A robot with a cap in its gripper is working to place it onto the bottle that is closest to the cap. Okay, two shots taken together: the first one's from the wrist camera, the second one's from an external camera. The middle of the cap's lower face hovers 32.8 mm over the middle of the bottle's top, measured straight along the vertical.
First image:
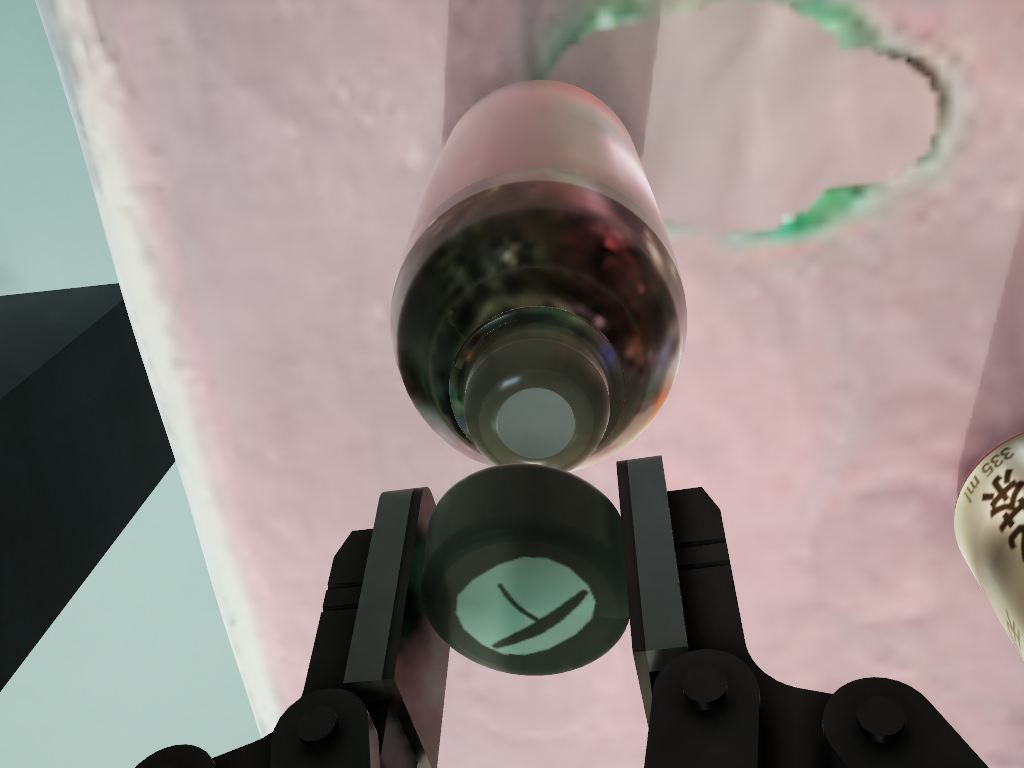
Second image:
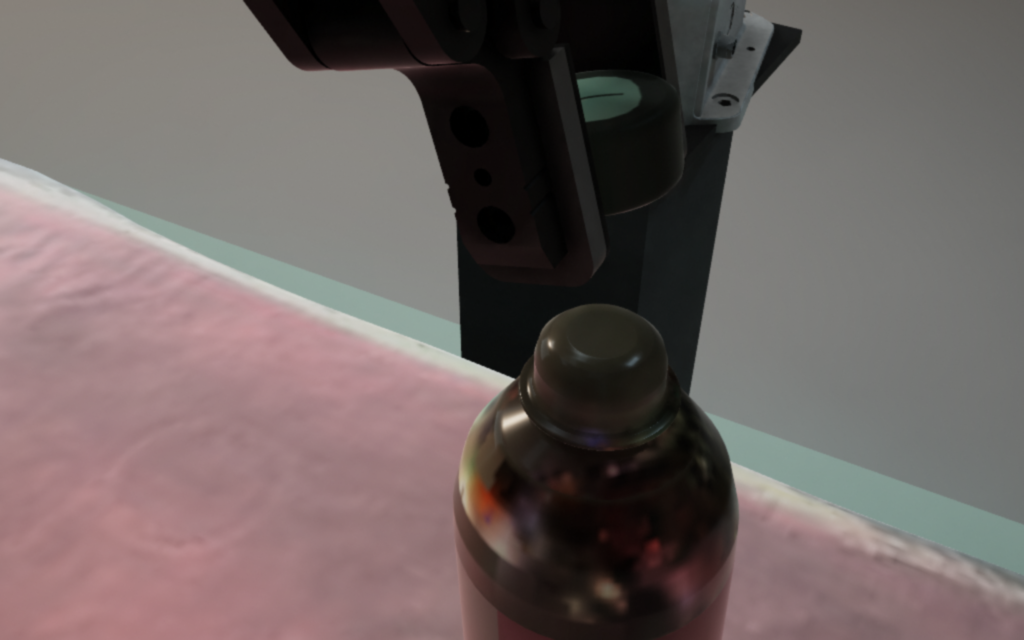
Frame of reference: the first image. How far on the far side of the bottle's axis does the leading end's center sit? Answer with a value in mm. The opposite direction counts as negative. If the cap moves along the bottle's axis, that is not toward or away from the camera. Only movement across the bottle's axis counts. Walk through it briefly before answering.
The first image: leading end at (528, 536), bottle at (535, 423)
The second image: leading end at (597, 181), bottle at (602, 333)
Let g be the gap along the axis, d the offset away from the first image's camera, and s the offset to the right in the first image
s ≈ 0.3 mm
In the first image it looks 16.7 mm out along the axis: 0.41 g + 0.91 d = 16.7
In the second image it looks 26.0 mm out along the axis: 0.76 g + 0.38 d - 0.54 s = 26.0
Solving: g = 32.6 mm, d = 3.7 mm
=> 3.7
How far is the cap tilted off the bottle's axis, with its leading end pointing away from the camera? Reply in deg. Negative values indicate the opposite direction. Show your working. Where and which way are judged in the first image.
If it were straight, the cap would be seen about 30° from end-on
It's seen about 40° from end-on
Its tail end leans 40 - 30 = 10° away from the camera, so its leading end points toward the camera
=> -10
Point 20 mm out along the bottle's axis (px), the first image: (531, 475)
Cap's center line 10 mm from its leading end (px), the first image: (525, 582)
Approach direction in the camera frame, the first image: [0.05, -0.38, 0.92]
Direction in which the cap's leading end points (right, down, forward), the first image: [0.05, -0.53, 0.85]
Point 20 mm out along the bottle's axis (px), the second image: (609, 249)
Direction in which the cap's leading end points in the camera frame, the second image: [0.13, 0.82, 0.56]
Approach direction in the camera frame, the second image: [-0.01, 0.76, 0.65]
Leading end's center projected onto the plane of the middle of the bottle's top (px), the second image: (587, 326)
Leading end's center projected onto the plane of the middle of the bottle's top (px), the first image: (535, 441)
